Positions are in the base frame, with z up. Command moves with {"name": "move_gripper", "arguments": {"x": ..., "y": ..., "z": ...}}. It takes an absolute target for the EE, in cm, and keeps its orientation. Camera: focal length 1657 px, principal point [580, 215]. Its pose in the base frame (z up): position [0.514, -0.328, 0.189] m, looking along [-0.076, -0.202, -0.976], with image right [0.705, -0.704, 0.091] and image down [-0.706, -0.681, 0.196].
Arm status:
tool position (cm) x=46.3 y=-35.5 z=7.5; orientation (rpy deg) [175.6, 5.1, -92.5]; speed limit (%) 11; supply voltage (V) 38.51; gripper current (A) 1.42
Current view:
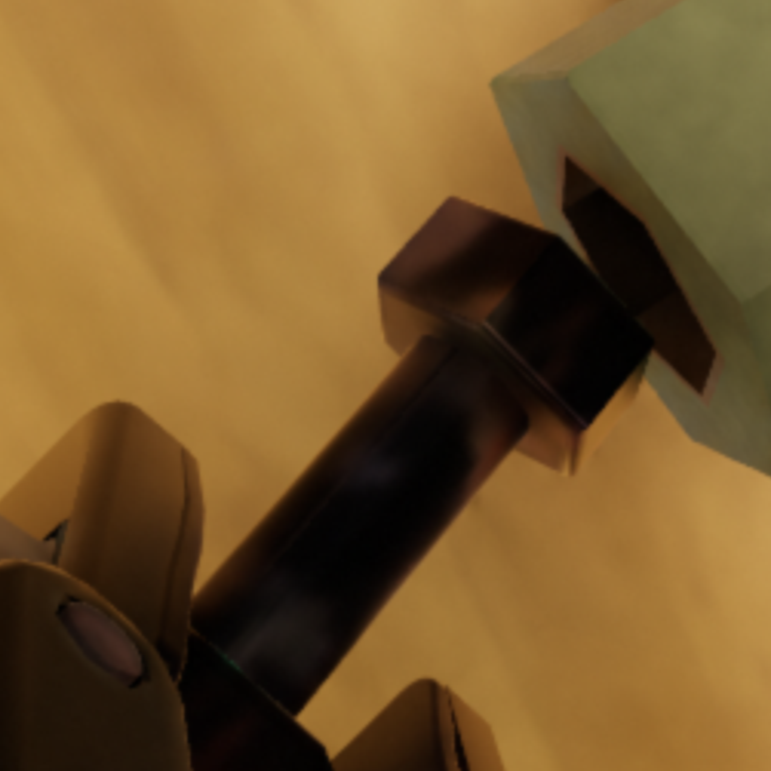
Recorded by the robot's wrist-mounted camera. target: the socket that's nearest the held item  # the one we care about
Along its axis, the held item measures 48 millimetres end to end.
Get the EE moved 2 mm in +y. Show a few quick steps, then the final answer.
Now at x=46.3 y=-35.5 z=7.5
Move by x=0.0 y=0.2 z=0.0
x: 46.3 + 0.0 = 46.3
y: -35.5 + 0.2 = -35.3
z: 7.5 + 0.0 = 7.5
Final answer: {"name": "move_gripper", "arguments": {"x": 46.3, "y": -35.3, "z": 7.5}}
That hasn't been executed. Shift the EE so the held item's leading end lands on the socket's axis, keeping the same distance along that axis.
{"name": "move_gripper", "arguments": {"x": 46.1, "y": -35.8, "z": 7.2}}
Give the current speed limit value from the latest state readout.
11%
